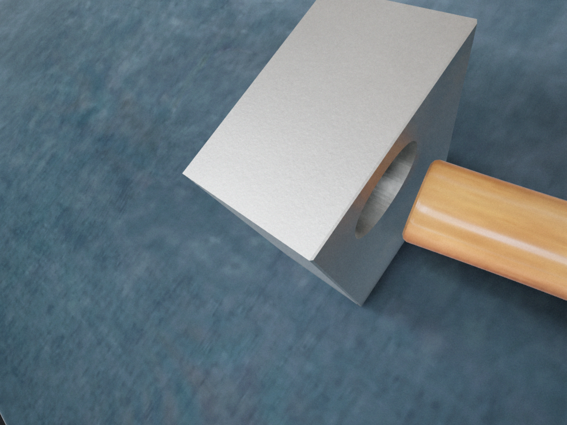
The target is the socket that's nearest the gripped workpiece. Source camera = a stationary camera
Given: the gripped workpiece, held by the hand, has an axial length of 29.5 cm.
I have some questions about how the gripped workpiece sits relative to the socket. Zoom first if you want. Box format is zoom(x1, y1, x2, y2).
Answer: zoom(290, 20, 560, 290)
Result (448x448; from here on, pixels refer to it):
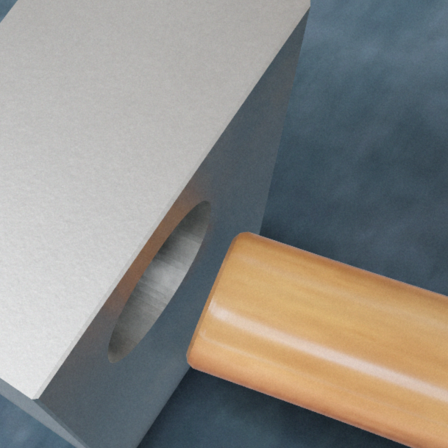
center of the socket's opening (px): (160, 284)
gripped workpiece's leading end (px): (209, 296)
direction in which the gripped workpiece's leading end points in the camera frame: [-0.87, -0.35, 0.36]
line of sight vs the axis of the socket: 76°
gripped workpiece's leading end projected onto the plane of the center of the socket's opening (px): (178, 281)
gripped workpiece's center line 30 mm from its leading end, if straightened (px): (376, 378)
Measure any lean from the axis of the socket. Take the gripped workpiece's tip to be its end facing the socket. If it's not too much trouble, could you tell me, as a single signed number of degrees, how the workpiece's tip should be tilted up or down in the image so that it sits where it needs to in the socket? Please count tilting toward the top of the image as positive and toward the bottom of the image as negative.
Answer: +8°
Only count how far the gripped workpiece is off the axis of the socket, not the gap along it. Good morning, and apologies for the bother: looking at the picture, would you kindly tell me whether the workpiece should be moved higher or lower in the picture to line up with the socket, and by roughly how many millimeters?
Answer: Lower, by 1.9 mm
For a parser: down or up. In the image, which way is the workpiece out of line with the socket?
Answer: up
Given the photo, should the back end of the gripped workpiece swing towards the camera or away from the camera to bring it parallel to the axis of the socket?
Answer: towards
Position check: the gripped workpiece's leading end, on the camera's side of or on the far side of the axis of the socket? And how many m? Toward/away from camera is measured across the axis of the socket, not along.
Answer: far side, 0.0109 m
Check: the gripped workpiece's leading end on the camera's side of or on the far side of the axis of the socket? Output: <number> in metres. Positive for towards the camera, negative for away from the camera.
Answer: -0.0109
